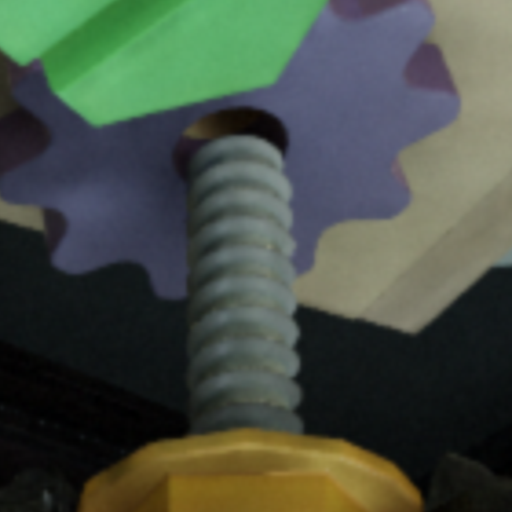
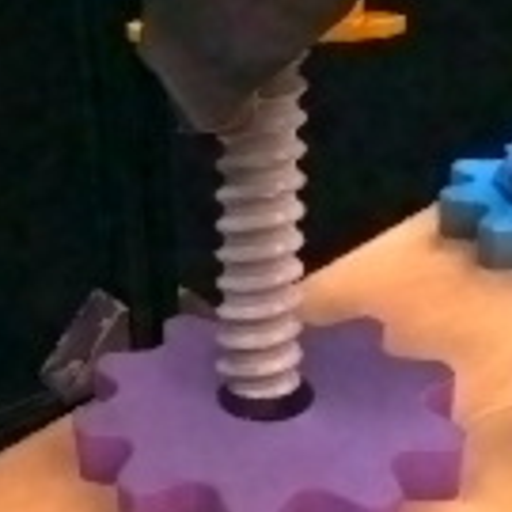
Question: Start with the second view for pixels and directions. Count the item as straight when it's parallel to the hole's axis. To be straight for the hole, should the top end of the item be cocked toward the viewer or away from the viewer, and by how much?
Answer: Toward the viewer, 11°
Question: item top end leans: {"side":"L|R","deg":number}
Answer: {"side":"R","deg":2}
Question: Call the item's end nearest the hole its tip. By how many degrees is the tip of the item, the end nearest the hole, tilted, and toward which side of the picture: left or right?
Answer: 2° to the left
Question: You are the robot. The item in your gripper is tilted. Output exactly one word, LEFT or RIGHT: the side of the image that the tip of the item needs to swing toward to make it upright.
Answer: RIGHT
